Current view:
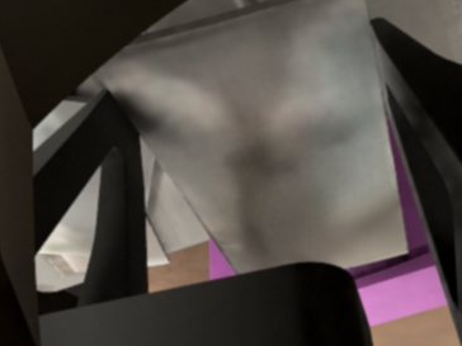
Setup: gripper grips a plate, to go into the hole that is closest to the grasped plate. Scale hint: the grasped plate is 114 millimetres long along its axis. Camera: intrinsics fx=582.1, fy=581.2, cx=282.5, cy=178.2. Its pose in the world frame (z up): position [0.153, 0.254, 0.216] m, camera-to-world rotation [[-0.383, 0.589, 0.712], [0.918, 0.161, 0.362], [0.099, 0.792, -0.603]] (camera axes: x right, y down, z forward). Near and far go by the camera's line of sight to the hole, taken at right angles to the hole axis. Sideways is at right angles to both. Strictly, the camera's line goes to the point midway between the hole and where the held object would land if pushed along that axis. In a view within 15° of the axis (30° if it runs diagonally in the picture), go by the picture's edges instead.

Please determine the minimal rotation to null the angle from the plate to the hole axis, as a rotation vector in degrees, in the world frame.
[-1, 0, 13]
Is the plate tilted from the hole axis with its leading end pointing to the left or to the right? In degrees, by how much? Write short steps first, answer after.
Leading end at (324,268)
50 mm back along its center line: (291,190)
If it were straight, that would be at (257,202)
The difference has a component of 33.0 px to the right
At about 3.4 px/mm, that's 33.0 / 3.4 = 9.7 mm
Its rear end leans asin(9.7 / 50) = 11° that way, so its leading end points to the left
=> 11° left
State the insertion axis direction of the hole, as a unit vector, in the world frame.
[0.65, 0.76, 0.00]
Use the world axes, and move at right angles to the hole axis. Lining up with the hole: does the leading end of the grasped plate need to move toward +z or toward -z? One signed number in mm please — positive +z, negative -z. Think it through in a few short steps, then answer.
Move to the right ≈ 5.7 mm, along [-0.65, 0.56, -0.51]
Move further from the camera ≈ 1.1 mm, along [0.39, -0.33, -0.86]
z: 5.7 × -0.51 + 1.1 × -0.86 = -3.9 mm
=> -3.9
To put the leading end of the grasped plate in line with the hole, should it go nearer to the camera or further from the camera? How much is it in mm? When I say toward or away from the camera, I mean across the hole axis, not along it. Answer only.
1.1 mm further
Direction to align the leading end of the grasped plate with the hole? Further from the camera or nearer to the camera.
further
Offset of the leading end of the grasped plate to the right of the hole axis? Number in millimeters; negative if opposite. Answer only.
-5.7
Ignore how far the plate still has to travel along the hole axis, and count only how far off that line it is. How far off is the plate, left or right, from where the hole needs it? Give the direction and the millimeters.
5.7 mm left
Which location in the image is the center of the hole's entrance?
(351,274)
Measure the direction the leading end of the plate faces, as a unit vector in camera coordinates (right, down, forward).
[0.25, 0.58, 0.78]
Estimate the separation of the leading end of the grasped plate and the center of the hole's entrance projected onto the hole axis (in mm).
18.0
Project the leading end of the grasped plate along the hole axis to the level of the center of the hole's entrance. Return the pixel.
(343,286)
